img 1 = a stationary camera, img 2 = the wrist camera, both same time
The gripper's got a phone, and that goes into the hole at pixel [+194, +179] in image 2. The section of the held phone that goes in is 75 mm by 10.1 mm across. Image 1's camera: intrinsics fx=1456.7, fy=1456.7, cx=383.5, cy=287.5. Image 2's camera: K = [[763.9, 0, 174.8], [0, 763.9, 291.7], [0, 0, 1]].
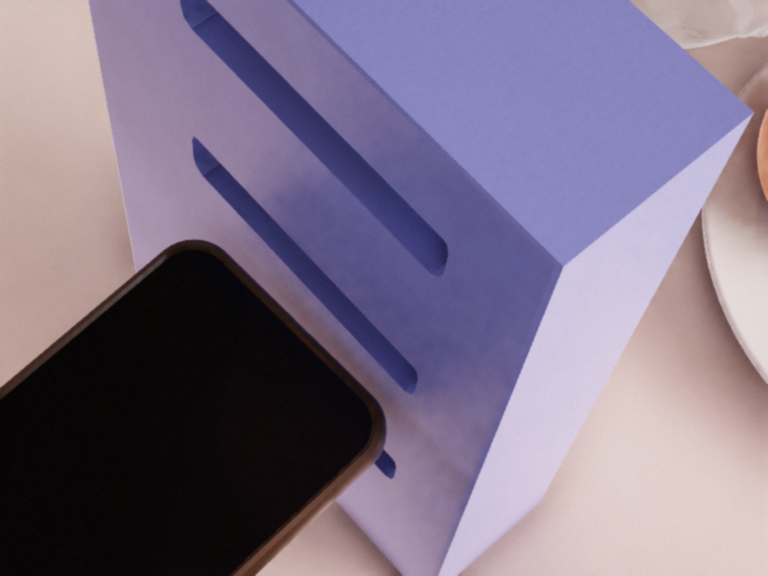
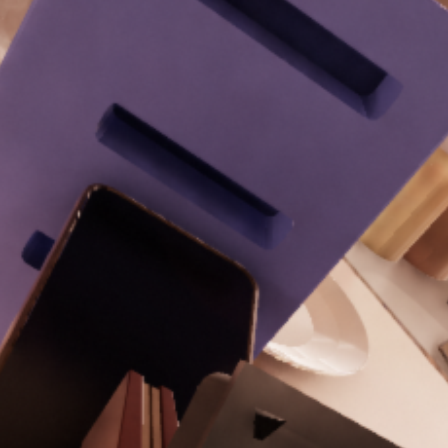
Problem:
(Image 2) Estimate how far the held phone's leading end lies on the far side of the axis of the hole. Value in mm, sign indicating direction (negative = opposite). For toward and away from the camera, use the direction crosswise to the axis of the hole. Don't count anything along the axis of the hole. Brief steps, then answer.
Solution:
Image 2: leading end at (172, 234), hole at (194, 179)
Image 1: leading end at (298, 325), hole at (300, 264)
Let g be the gap along the axis, d the offset away from image 2's camera, and s the offset to the right in image 2
s ≈ -1.6 mm
In image 2 it looks 21.8 mm out along the axis: 0.35 g + 0.94 d + 0.01 s = 21.8
In image 1 it looks 9.4 mm out along the axis: 0.95 g + 0.25 d - 0.18 s = 9.4
Solving: g = 3.9 mm, d = 21.8 mm
Answer: 21.8

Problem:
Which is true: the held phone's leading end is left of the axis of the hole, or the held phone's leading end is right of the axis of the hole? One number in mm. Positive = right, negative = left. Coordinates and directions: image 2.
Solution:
-1.6

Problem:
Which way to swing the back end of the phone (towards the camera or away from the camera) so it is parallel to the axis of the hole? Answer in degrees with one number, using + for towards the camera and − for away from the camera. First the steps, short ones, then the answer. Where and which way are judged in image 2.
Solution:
Leading end at (172, 234)
50 mm back along its center line: (151, 311)
If it were straight, that would be at (152, 297)
The difference has a component of 13.9 px away from the camera
At about 2.67 px/mm, that's 13.9 / 2.67 = 5.2 mm
Its back end leans asin(5.2 / 50) = 6° that way, so its leading end points towards the camera
Answer: 6
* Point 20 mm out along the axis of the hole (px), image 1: (234, 313)
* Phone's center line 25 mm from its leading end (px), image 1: (222, 393)
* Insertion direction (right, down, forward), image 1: [0.74, -0.57, 0.34]
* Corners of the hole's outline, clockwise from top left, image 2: (112, 100), (296, 222), (271, 254), (90, 136)
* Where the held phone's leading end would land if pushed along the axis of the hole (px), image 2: (174, 230)
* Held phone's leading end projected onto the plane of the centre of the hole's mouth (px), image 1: (310, 316)
